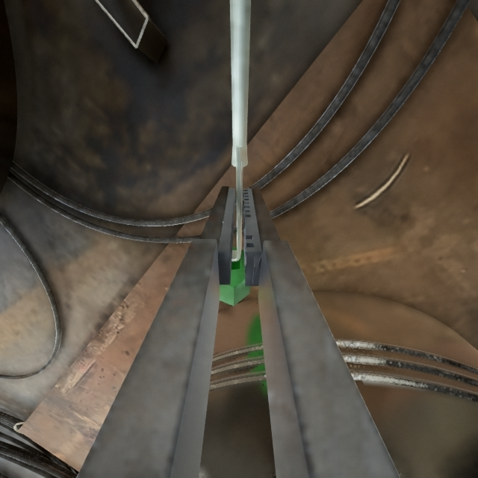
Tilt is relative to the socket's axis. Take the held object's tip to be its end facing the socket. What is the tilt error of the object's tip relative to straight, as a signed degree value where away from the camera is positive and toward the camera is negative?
-8°
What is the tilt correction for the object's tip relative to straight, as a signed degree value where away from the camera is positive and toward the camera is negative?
+8°
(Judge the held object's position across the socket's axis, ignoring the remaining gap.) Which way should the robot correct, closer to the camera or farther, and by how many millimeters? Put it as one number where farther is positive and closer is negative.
+3.1 mm
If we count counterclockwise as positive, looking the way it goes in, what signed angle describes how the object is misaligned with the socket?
-15°
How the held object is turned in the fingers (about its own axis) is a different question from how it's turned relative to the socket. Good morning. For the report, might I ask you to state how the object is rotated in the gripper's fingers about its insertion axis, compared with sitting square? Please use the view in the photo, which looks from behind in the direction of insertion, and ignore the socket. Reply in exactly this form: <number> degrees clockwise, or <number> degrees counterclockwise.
5 degrees clockwise
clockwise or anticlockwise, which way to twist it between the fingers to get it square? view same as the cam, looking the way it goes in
anticlockwise
